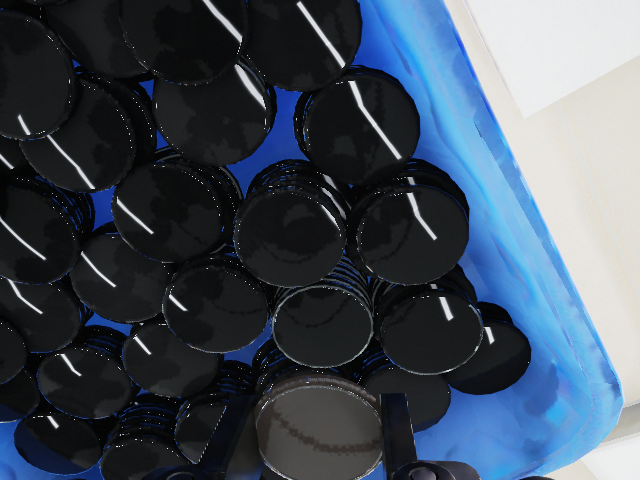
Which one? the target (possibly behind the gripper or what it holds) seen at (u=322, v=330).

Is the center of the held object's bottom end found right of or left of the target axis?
left

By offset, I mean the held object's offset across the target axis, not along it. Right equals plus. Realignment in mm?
1.2 mm

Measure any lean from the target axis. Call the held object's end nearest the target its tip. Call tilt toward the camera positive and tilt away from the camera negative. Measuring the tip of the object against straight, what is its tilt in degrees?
-2°

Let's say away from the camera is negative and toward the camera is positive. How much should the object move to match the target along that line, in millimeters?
-9.5 mm

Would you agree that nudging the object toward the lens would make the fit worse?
Yes

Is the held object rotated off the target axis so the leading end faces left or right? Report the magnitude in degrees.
right, 4°
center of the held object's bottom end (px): [320, 428]
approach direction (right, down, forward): [-0.01, -0.47, 0.88]
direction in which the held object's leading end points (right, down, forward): [0.07, -0.44, 0.89]
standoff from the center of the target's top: 55.6 mm
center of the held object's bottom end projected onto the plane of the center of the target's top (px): [318, 308]
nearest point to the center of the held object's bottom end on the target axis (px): [325, 454]
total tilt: 5°
